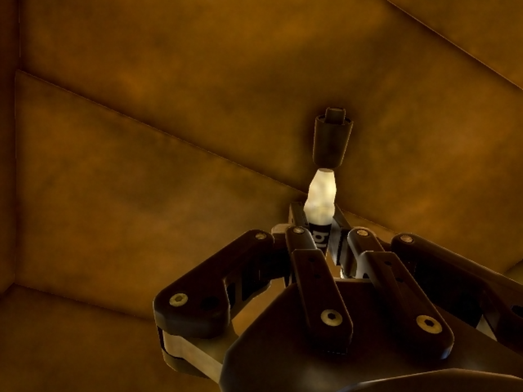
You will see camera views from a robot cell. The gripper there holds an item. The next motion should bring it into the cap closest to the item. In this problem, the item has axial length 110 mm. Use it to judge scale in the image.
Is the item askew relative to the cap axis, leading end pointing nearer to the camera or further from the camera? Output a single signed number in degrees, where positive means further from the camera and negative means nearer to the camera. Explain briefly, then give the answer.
Leading end at (325, 170)
30 mm back along its center line: (317, 220)
If it were straight, that would be at (317, 215)
The difference has a component of 5.7 px nearer to the camera
At about 1.0 px/mm, that's 5.7 / 1.0 = 5.7 mm
Its rear end leans asin(5.7 / 30) = 11° that way, so its leading end points further from the camera
Answer: 11
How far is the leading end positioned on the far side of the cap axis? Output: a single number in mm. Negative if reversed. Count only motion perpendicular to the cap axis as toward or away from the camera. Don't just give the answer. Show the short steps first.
Leading end at (325, 170), cap at (326, 161)
Gap along the axis ≈ 3.6 mm
Pushed straight in, it lands at (326, 164)
Its miss has a component of 2.7 px nearer to the camera
Scale that way ≈ 0.77 px/mm
Offset = 2.7 / 0.77 = 3.5 mm
Answer: -3.5
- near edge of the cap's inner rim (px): (325, 167)
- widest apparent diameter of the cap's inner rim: 28 px
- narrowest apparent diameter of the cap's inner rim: 11 px
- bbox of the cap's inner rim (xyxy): [313, 155, 340, 167]
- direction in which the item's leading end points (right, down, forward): [0.08, -0.93, -0.37]
